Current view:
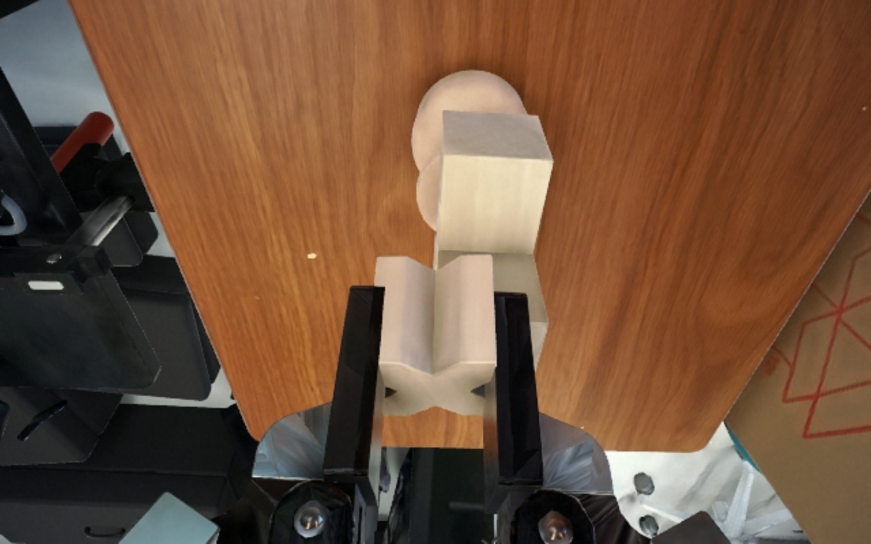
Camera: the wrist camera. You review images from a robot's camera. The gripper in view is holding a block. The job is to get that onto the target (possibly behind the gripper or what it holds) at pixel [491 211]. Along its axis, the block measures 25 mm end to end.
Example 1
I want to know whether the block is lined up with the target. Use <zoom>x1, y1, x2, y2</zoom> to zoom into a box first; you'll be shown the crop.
<zoom>200, 0, 680, 480</zoom>
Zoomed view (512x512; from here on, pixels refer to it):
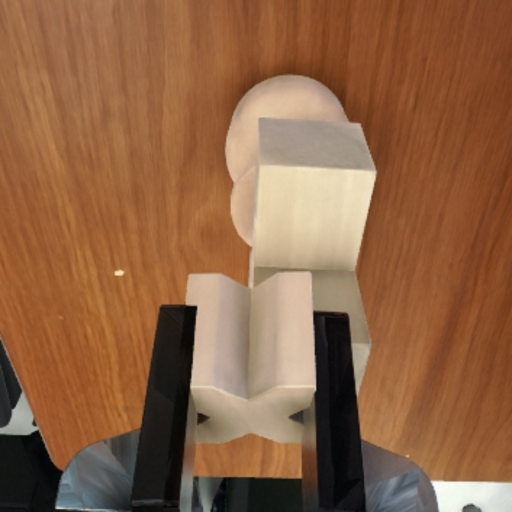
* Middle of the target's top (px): [310, 225]
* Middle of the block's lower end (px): [252, 307]
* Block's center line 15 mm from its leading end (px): [250, 370]
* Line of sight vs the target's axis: 35 degrees
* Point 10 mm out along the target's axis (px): [312, 248]
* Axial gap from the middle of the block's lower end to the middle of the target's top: 37.4 mm
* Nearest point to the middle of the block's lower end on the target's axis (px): [320, 324]
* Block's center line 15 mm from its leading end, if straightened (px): [250, 361]
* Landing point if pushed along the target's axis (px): [255, 210]

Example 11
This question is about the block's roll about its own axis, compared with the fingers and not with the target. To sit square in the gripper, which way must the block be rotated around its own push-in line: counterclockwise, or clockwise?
It must be rotated clockwise, by 5 degrees.

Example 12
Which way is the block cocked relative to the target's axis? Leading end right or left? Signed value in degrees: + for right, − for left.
1

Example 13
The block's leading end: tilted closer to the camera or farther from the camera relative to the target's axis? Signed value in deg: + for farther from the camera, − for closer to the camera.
-11

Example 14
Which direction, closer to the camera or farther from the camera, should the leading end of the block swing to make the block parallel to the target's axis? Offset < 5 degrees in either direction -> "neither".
Farther

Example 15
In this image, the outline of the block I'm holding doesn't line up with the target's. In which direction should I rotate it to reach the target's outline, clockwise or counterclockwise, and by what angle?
Clockwise, 6°.

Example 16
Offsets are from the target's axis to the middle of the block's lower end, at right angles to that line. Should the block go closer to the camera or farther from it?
Farther

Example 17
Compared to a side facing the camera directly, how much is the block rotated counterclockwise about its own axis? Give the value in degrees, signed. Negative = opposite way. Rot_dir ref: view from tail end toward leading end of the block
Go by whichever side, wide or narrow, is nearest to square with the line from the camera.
4

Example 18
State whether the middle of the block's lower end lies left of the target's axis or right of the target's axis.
Left

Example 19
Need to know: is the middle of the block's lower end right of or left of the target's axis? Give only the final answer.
Left
